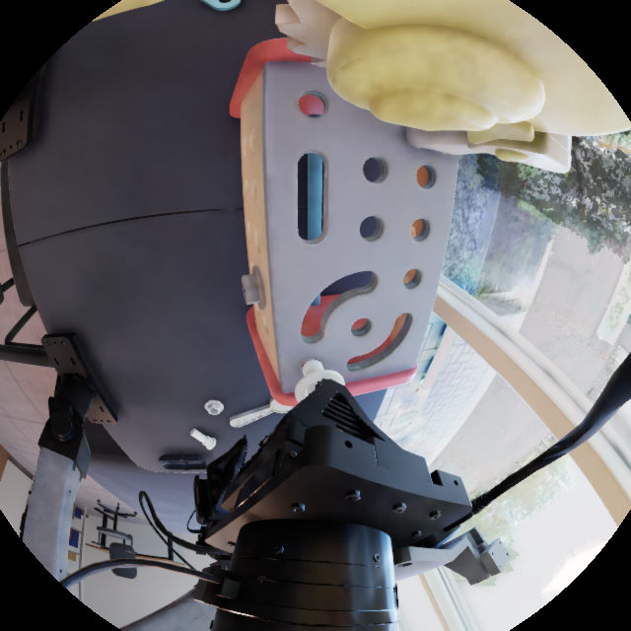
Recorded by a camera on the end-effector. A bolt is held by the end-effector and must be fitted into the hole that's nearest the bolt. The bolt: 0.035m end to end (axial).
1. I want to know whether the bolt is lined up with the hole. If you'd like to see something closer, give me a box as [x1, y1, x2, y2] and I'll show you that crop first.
[270, 310, 370, 410]
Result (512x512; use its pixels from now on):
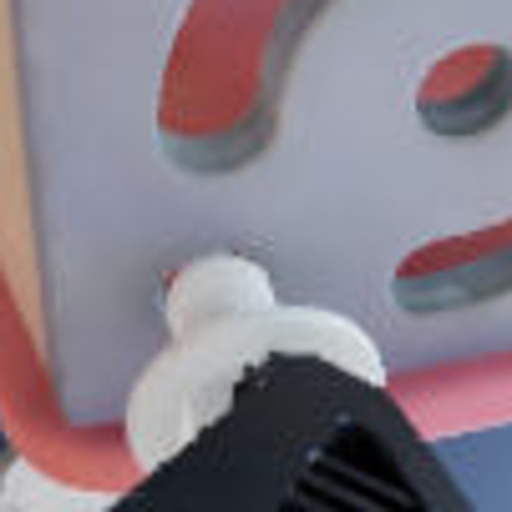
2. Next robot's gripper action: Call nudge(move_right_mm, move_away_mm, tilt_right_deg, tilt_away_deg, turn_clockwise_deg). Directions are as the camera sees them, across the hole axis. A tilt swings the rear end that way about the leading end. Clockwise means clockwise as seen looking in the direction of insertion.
nudge(-0.3, 1.8, 0, 1, 0)
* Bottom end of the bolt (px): [213, 287]
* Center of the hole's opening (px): [213, 293]
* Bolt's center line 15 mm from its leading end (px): [239, 359]
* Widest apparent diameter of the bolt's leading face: 95 px
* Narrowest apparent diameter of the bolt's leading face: 67 px
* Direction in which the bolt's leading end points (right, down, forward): [-0.24, -0.51, 0.83]
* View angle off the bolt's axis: 44°
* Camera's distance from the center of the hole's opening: 19.0 cm
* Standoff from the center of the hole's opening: 0.6 mm
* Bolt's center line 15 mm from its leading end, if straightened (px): [239, 360]
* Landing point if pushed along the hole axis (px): [212, 284]
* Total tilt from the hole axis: 1°
